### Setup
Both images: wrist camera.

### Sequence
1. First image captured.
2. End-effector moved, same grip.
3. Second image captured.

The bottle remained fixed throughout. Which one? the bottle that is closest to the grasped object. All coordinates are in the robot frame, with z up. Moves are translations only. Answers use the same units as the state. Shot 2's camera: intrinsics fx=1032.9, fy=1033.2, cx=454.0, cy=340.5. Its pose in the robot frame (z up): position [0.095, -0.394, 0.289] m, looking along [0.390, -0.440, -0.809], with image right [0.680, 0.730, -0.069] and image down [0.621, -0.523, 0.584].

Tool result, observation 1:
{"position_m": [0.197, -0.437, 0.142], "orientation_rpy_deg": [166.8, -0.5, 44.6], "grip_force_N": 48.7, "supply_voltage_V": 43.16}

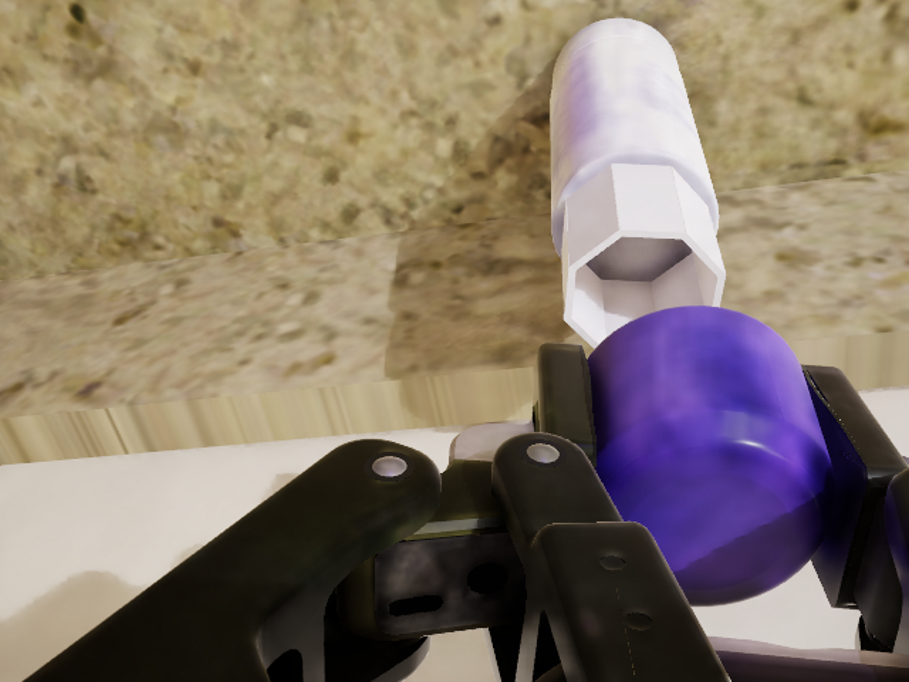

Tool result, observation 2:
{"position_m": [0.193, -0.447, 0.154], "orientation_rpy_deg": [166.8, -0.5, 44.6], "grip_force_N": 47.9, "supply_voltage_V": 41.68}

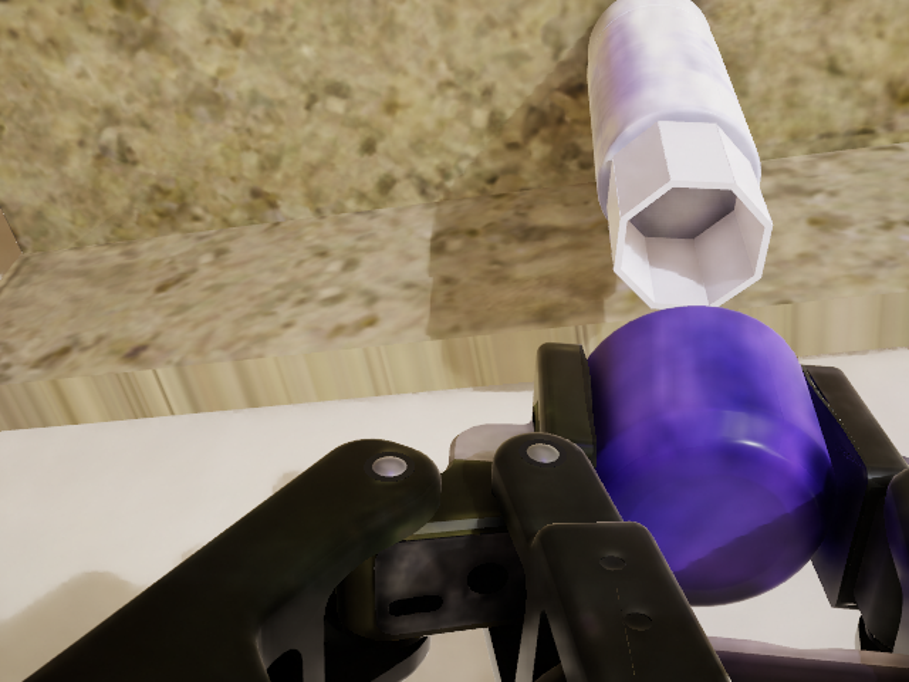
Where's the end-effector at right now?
[0.193, -0.447, 0.154]
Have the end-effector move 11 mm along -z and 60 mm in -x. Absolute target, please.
[0.133, -0.447, 0.143]
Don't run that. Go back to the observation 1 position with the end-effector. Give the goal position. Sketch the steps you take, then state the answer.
Now at [0.193, -0.447, 0.154]
Move by [0.004, 0.010, -0.012]
x: 0.193 + 0.004 = 0.197
y: -0.447 + 0.010 = -0.437
z: 0.154 - 0.012 = 0.142
Answer: [0.197, -0.437, 0.142]
